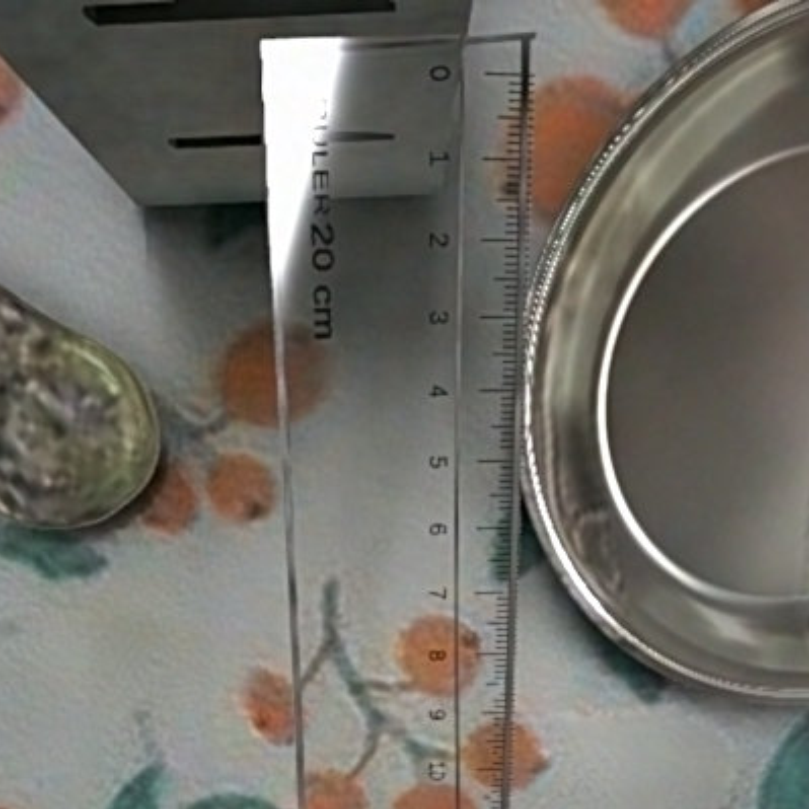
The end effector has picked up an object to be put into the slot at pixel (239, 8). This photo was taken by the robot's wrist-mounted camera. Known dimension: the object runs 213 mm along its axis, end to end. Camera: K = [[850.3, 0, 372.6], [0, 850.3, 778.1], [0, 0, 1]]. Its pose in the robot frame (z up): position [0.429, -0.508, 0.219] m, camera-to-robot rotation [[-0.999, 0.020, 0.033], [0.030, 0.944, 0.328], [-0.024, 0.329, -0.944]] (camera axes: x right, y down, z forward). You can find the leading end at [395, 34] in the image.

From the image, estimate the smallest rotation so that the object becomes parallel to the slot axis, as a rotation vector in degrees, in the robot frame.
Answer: [-2, 0, 0]
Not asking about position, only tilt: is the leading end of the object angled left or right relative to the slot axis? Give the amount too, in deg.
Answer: 0 deg
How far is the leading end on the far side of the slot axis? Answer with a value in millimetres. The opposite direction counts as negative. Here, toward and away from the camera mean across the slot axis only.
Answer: 2.0
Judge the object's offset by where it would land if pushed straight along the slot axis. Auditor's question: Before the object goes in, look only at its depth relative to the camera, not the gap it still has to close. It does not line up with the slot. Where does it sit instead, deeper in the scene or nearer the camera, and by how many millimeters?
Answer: Deeper in the scene, 2.0 mm
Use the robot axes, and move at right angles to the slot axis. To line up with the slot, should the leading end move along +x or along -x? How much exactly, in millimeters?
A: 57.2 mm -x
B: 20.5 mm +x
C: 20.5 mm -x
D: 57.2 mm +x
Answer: B
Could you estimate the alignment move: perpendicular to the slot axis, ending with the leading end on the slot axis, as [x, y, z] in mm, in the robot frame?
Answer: [20.5, 0.0, 3.3]
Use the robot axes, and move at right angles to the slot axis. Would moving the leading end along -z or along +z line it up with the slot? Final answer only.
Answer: +z
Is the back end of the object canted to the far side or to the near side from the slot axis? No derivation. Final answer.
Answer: Near side
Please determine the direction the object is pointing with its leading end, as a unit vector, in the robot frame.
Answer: [-0.01, -1.00, -0.03]
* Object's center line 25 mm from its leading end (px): [398, 245]
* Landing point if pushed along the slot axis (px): [395, 13]
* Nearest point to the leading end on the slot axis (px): [240, 30]
